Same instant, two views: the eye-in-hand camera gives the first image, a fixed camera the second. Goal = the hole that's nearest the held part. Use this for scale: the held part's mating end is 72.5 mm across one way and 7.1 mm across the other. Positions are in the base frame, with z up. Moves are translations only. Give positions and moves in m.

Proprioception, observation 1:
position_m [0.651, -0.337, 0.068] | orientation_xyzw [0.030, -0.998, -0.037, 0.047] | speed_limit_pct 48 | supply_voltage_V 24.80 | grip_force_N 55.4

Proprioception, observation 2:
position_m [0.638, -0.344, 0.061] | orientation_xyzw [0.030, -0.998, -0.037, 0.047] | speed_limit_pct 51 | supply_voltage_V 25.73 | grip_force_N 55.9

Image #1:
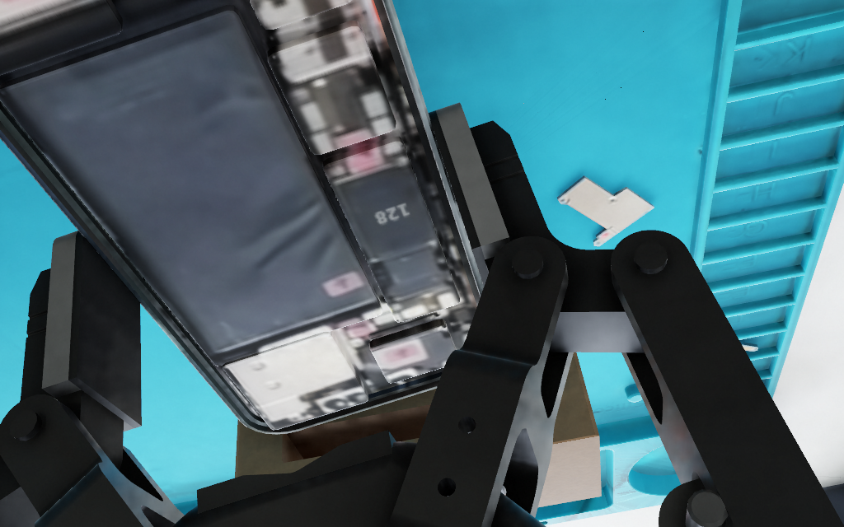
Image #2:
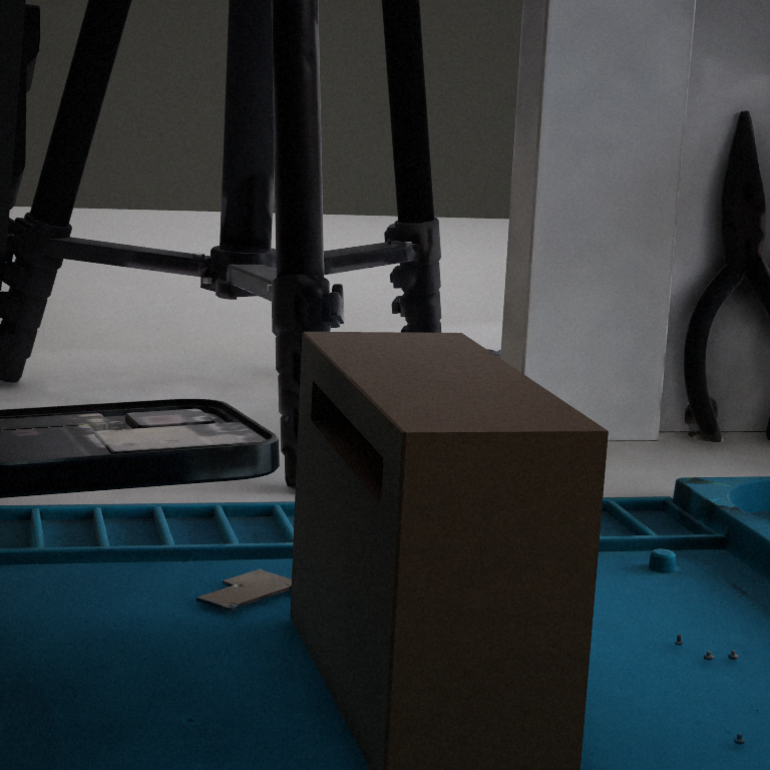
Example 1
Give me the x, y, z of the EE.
[0.638, -0.344, 0.061]
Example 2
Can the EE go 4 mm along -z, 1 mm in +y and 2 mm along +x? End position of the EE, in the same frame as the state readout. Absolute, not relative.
[0.640, -0.343, 0.057]
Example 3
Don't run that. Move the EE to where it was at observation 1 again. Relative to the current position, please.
[0.013, 0.007, 0.007]
